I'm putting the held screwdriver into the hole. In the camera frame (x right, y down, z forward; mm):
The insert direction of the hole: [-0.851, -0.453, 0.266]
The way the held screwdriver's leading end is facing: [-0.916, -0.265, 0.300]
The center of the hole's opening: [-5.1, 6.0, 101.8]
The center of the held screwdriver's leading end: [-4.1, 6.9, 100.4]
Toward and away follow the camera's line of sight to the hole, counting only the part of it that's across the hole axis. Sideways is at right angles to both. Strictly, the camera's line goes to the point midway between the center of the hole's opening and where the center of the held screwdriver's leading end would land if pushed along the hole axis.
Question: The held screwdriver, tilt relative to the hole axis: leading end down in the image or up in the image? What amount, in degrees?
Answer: down, 11°

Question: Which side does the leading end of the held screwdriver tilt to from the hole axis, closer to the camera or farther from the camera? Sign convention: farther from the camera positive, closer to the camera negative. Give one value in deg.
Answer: +3

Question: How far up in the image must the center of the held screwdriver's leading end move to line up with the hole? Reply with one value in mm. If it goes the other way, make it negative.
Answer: +0.4

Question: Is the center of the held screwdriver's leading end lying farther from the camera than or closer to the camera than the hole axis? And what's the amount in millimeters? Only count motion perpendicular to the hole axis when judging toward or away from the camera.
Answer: closer, 1.0 mm
